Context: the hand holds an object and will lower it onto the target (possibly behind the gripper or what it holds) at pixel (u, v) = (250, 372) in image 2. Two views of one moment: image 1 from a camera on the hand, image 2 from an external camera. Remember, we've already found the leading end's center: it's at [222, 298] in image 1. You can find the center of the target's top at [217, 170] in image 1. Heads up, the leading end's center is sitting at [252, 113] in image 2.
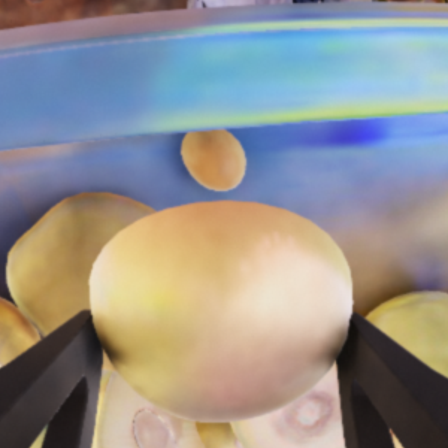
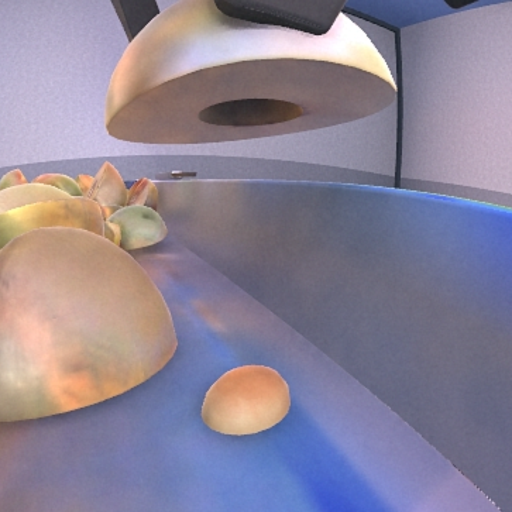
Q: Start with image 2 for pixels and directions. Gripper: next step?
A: Tilt the object's tail end 9° right and 4° to the near side, pivoting on its leading end. Move the object 5 mm to the near side. Then guide it straight on.
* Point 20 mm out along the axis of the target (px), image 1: [226, 209]
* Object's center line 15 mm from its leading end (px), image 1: [222, 358]
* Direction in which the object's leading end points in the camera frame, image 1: [0.01, -0.64, 0.77]
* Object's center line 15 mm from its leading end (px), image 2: [239, 47]
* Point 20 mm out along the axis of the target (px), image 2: [256, 282]
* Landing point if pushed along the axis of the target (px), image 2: [242, 361]
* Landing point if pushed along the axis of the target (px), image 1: [198, 171]

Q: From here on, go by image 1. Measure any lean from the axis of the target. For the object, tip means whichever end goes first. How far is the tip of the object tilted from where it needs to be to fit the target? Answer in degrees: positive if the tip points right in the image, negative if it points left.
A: +8°

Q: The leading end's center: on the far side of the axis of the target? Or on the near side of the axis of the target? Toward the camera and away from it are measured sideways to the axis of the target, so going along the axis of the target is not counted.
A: Near side

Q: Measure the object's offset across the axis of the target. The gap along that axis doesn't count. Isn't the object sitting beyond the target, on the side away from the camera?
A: No
